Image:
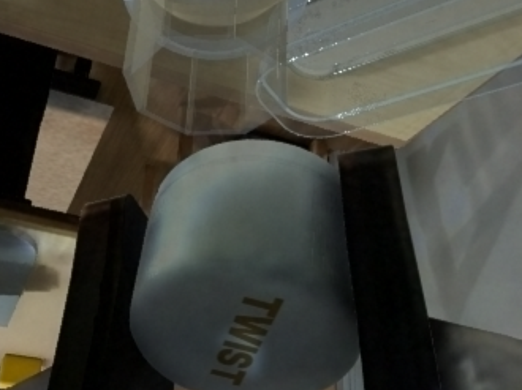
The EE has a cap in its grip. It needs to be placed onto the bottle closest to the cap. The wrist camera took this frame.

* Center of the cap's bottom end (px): [254, 226]
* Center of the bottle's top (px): [207, 91]
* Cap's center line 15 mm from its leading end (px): [246, 302]
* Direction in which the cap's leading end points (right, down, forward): [0.13, -0.64, 0.75]
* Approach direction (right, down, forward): [0.06, -0.89, 0.45]
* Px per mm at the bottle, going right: 6.4
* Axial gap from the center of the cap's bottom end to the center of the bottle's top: 20 mm
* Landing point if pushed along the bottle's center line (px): [257, 118]
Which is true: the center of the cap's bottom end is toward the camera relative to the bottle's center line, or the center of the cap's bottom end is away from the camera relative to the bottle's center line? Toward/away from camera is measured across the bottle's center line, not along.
Away
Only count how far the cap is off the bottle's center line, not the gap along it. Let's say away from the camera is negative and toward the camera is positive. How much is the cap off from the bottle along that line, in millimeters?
-7 mm
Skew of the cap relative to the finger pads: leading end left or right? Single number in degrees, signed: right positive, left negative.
1
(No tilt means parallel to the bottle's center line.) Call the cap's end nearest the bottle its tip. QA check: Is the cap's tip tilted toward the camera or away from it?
The tip is tilted 23° away from the camera.
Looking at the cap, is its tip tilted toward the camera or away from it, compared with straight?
away
